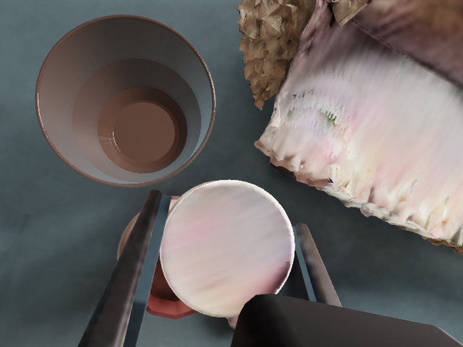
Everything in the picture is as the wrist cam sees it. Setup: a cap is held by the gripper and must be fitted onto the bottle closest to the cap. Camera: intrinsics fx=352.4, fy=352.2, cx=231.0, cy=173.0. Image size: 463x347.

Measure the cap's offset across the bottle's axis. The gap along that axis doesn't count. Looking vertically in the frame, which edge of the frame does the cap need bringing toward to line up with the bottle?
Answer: The bottom edge

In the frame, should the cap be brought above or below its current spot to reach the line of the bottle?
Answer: Below

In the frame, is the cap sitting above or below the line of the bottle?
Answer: Above

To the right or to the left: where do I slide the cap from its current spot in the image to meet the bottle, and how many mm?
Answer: To the left, 15.2 mm
